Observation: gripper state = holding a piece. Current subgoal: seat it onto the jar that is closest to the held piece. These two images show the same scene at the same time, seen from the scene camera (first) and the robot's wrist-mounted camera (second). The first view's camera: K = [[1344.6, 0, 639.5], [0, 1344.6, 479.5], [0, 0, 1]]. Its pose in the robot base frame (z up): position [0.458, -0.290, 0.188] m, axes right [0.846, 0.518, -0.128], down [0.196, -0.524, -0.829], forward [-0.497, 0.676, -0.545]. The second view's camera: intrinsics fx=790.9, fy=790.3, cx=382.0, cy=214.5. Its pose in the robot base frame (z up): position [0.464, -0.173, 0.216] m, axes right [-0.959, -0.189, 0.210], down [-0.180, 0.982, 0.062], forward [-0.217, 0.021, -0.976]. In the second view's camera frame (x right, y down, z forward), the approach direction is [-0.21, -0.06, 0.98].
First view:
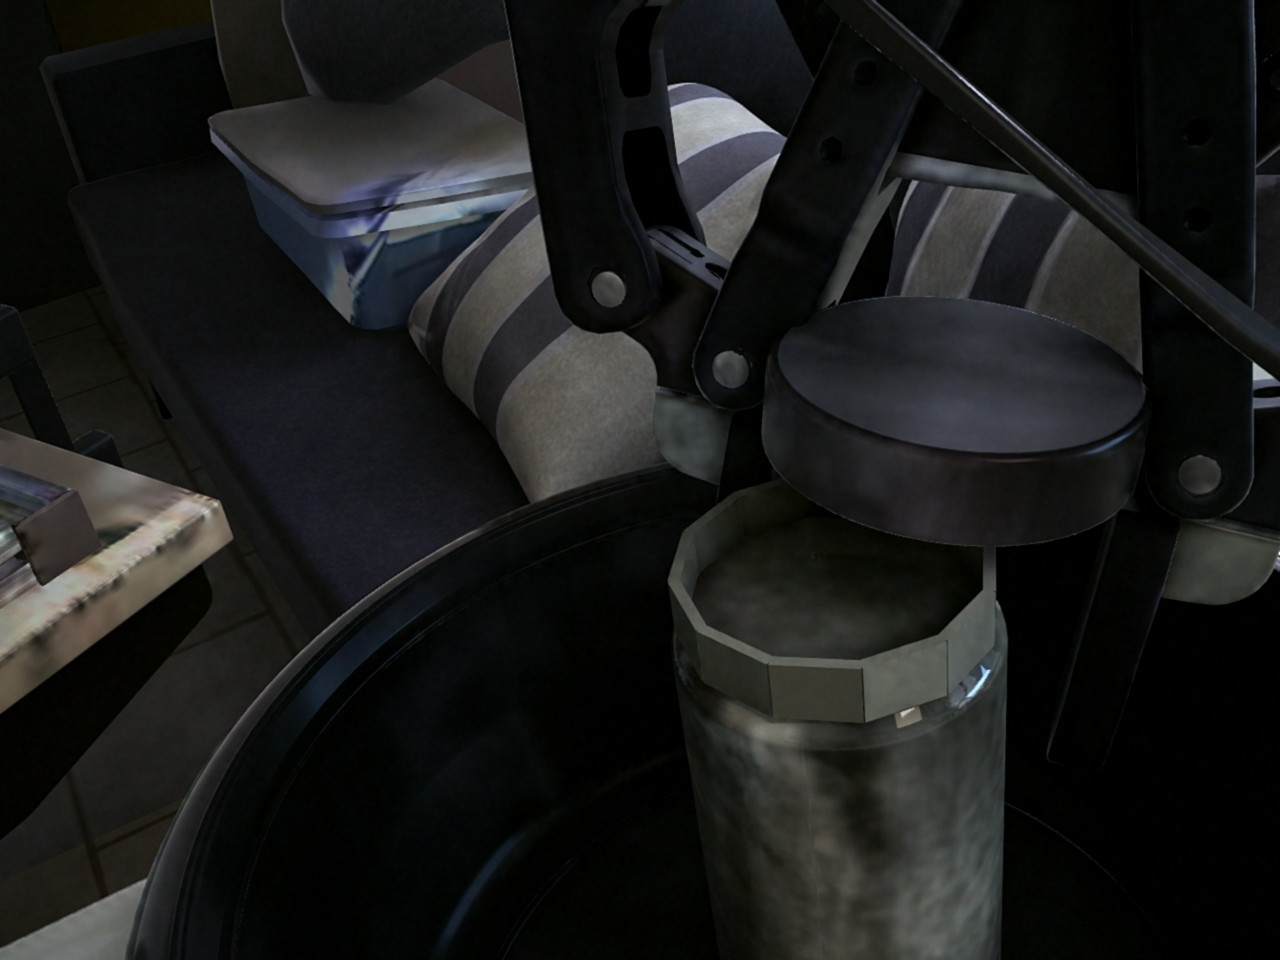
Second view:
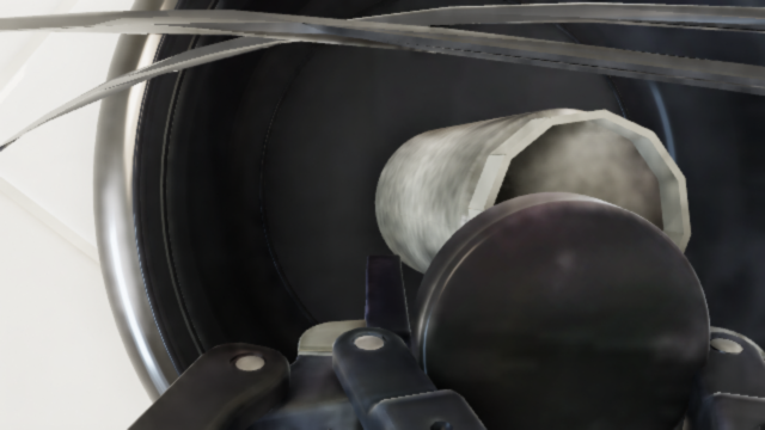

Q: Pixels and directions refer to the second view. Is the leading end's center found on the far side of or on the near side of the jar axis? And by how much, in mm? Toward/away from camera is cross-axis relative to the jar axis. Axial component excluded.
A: near side, 5.0 mm

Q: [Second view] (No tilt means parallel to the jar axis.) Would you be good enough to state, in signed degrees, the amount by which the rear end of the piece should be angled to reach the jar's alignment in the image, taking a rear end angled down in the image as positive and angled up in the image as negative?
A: -7°

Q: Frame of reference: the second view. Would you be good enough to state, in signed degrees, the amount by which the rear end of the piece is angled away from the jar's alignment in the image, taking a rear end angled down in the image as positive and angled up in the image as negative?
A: +7°

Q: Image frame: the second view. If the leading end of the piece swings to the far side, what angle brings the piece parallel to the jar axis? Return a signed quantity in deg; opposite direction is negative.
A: -5

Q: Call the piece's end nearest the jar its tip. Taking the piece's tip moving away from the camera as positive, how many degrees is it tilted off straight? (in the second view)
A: 5°

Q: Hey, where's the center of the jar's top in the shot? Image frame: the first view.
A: [831, 559]

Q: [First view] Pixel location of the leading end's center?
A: [944, 447]

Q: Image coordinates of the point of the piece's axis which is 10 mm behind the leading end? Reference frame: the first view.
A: [955, 373]

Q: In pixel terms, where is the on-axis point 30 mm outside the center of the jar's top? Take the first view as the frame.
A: [816, 334]

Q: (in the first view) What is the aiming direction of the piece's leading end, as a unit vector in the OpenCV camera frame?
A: [-0.02, 0.86, 0.51]

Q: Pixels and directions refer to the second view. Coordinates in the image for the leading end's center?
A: [547, 327]

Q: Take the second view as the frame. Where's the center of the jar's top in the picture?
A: [590, 222]

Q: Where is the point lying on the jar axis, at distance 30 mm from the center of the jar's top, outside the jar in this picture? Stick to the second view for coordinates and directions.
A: [694, 238]

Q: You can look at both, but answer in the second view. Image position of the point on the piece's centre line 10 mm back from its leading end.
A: [566, 347]

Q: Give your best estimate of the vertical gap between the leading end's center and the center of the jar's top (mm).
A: 6.3 mm

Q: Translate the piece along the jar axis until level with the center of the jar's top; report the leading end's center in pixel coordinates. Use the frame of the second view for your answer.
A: [531, 320]

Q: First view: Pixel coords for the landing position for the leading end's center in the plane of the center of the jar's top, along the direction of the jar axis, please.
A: [944, 490]

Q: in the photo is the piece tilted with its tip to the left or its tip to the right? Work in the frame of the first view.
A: left

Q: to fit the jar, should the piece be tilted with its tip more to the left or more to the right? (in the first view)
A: right
